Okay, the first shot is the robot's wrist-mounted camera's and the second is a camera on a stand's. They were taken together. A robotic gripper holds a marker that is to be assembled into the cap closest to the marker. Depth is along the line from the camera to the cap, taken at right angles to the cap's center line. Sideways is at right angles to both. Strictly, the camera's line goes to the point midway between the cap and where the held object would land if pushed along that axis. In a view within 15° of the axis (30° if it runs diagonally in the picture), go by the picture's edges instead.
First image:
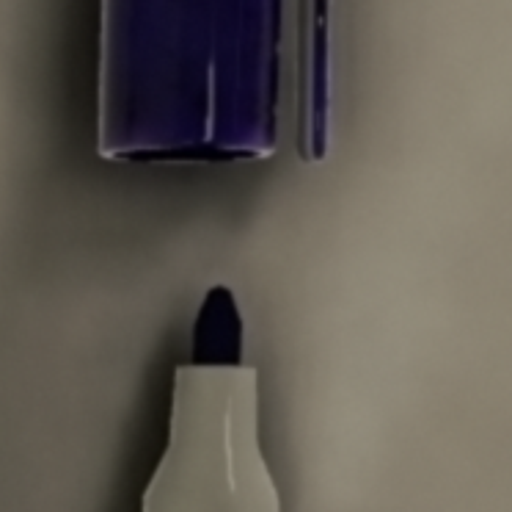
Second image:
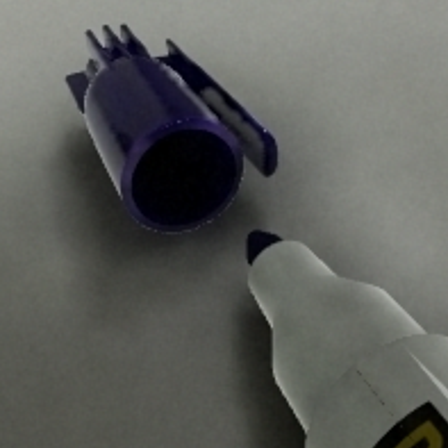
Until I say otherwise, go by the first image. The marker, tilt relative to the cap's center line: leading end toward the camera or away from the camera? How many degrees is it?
away, 4 degrees

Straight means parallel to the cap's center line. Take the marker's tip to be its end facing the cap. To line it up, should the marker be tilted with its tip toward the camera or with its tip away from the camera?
Tilt it 4° with its tip toward the camera.

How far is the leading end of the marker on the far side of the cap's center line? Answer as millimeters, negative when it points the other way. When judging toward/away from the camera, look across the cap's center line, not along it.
3.1

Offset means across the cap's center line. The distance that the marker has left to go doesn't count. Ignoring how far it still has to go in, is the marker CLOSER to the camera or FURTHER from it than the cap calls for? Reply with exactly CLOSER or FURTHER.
FURTHER

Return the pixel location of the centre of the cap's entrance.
[186, 153]

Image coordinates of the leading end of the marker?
[219, 284]

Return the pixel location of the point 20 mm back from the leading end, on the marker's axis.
[210, 504]

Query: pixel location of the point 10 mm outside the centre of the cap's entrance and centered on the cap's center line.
[182, 269]

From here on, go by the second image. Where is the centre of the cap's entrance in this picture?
[185, 178]

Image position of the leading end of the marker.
[253, 235]

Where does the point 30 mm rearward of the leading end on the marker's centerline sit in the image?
[404, 430]

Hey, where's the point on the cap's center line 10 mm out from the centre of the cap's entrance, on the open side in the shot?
[214, 222]

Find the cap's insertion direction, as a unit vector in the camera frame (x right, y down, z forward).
[-0.41, -0.43, 0.80]

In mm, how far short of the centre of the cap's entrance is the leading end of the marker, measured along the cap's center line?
11.2 mm

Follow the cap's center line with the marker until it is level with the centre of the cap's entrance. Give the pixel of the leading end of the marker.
[217, 187]

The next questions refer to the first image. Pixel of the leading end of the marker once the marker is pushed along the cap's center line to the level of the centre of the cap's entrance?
[224, 157]
